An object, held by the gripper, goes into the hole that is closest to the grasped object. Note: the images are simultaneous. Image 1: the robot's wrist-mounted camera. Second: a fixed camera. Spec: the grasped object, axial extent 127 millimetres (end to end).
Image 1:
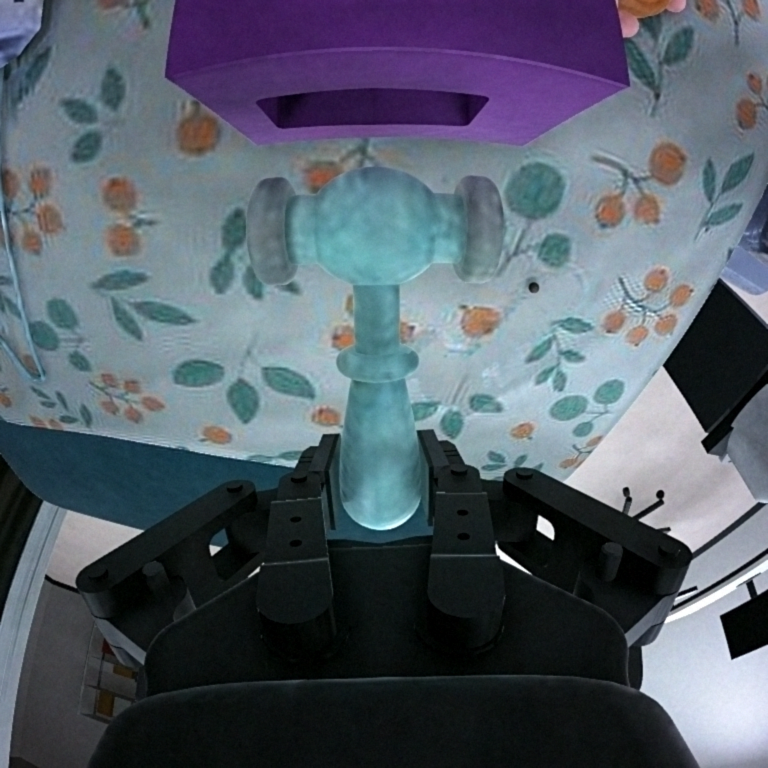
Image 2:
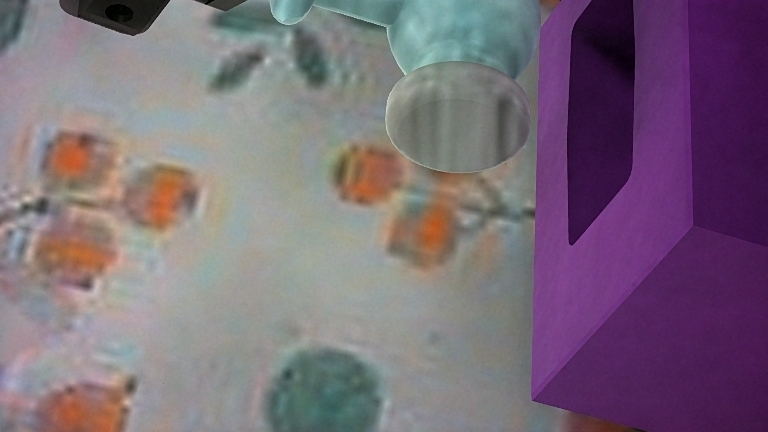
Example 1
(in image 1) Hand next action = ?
Move the object 13 mm away from the camera. Then guide it straight in.
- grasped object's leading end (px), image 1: (374, 167)
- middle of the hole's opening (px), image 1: (372, 108)
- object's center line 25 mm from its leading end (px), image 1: (375, 247)
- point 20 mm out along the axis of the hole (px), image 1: (373, 162)
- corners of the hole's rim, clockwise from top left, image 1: (251, 98), (493, 94), (466, 128), (279, 130)
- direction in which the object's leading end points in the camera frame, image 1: [-0.01, -0.94, -0.34]
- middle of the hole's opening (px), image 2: (600, 97)
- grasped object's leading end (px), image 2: (533, 41)
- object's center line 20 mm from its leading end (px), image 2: (458, 17)
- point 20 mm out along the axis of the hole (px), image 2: (528, 75)
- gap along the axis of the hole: 25 mm
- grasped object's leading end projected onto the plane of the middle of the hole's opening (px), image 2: (623, 69)
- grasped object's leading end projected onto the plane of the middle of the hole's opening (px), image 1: (373, 95)
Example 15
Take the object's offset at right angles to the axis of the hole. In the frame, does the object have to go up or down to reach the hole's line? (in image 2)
It has to go down in the frame.
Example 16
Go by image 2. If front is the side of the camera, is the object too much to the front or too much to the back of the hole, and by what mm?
Too much to the front, 10 mm.
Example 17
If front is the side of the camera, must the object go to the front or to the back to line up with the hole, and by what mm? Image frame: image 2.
To the back, 10 mm.
